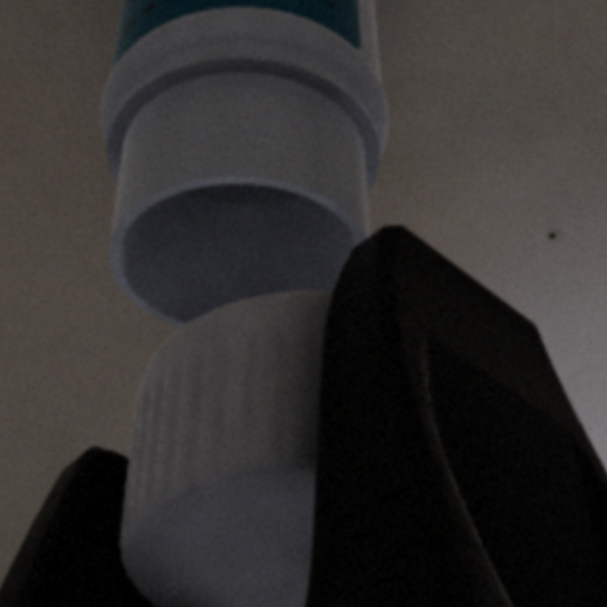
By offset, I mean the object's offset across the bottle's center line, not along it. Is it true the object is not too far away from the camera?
Yes
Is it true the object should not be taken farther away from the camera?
No
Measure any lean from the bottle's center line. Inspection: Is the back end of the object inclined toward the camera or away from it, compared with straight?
The back end is inclined 5° toward the camera.
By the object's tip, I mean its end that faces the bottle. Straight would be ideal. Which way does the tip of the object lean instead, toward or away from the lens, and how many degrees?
Away from the lens, 5°
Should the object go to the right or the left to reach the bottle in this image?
The left
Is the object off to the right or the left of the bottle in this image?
The right
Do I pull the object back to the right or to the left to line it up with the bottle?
left
